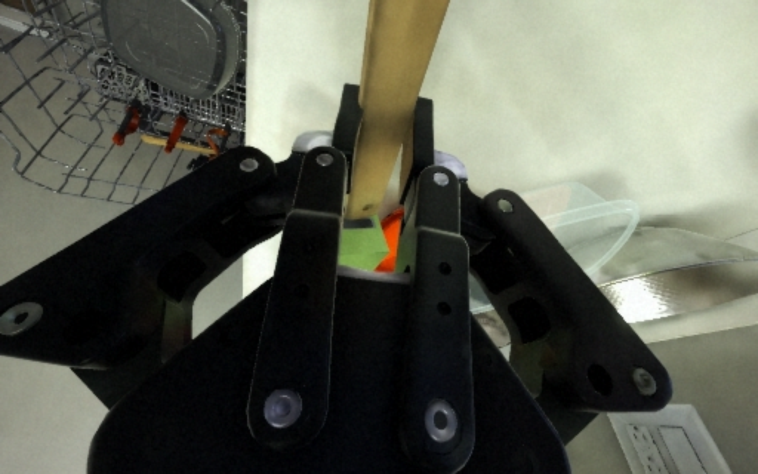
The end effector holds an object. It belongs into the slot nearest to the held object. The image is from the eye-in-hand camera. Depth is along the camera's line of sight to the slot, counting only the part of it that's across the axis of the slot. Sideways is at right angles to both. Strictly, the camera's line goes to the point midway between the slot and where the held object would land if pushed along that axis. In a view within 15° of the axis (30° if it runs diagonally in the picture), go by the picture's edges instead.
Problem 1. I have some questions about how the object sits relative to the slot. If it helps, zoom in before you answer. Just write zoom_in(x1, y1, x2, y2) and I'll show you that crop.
zoom_in(300, 110, 450, 260)
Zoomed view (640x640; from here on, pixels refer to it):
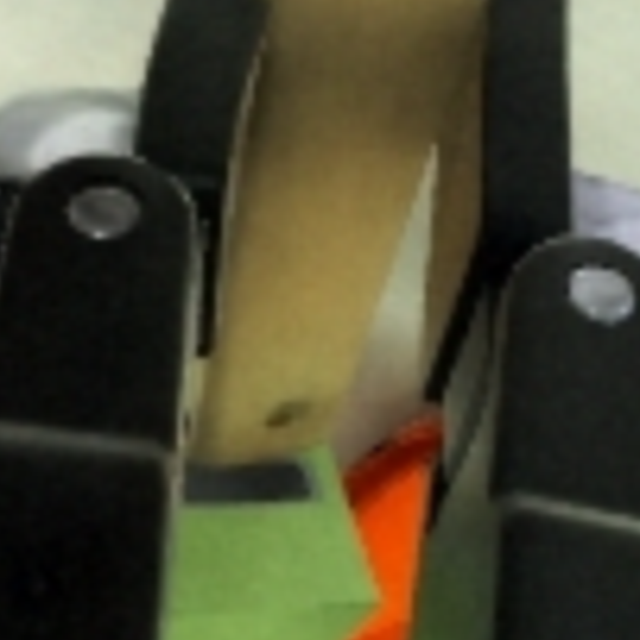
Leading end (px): x=257, y=445
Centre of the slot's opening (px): x=239, y=481
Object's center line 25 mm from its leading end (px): x=273, y=376
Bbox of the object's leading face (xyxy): [193, 421, 319, 469]
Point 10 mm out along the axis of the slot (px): x=259, y=448
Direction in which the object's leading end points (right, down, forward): [-0.16, 0.32, 0.93]
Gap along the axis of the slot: 0.010 m
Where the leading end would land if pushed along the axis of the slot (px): x=238, y=477
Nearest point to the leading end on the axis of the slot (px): x=258, y=449
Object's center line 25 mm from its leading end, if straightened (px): x=314, y=348

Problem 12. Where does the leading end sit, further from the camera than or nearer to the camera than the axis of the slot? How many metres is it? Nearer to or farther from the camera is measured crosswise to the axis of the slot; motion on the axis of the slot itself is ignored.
0.001 m further

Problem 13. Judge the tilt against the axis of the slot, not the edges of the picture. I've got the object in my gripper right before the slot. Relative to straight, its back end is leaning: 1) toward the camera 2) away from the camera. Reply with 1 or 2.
1

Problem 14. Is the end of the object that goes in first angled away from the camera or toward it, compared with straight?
away

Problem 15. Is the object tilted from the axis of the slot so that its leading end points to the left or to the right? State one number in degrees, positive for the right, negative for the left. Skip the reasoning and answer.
7

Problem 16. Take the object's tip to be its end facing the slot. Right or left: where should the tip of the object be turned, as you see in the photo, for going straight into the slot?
left
